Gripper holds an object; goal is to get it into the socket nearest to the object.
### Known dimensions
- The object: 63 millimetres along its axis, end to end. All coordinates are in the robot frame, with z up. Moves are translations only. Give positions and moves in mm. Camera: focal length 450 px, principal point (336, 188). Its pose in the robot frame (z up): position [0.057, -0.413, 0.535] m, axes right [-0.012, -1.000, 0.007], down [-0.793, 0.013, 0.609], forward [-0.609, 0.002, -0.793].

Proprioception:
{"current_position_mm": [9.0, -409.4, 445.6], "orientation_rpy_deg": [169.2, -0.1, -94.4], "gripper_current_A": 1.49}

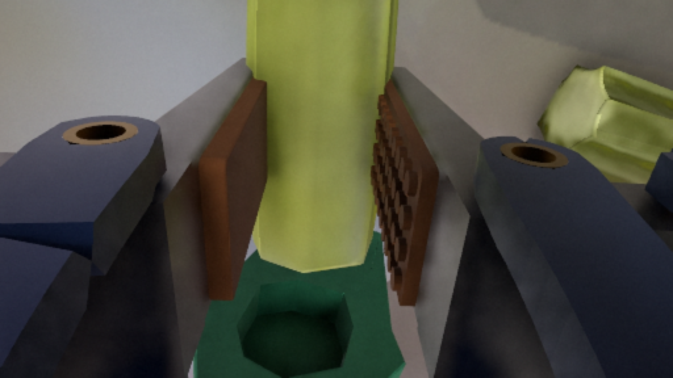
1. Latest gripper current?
1.49 A
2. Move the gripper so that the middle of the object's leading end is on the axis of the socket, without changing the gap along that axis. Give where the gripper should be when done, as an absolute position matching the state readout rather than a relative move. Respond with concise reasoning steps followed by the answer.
Now at [9.0, -409.4, 445.6]
Move by [0.0, -0.2, 2.7]
x: 9.0 + 0.0 = 9.0
y: -409.4 - 0.2 = -409.6
z: 445.6 + 2.7 = 448.3
So: [9.0, -409.6, 448.3]
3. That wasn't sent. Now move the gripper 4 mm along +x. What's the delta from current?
[4.0, 0.0, 0.0]
